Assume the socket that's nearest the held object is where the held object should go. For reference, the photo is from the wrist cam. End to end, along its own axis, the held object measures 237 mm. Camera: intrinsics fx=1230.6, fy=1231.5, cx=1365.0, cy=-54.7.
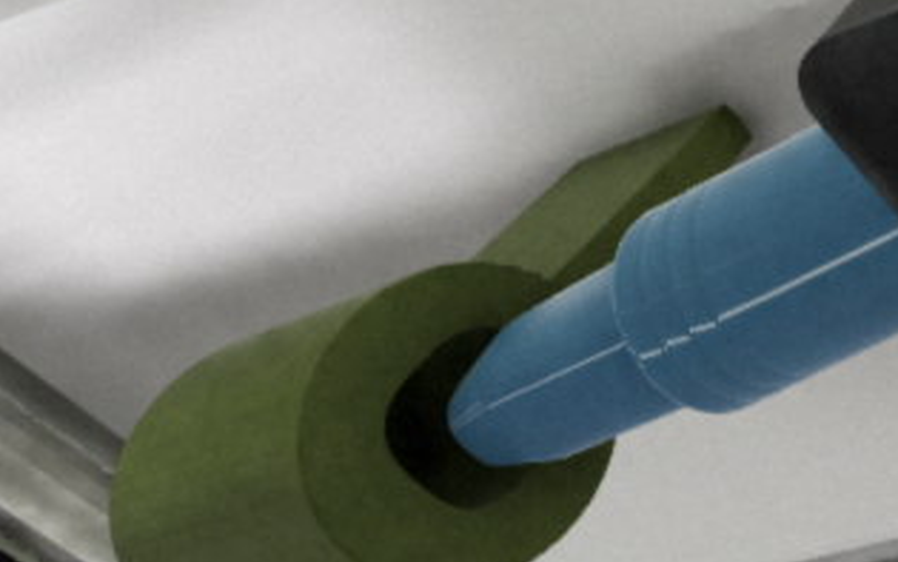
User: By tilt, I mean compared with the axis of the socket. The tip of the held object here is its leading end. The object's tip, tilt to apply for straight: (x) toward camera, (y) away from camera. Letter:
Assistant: y
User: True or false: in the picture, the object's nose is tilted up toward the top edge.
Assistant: False
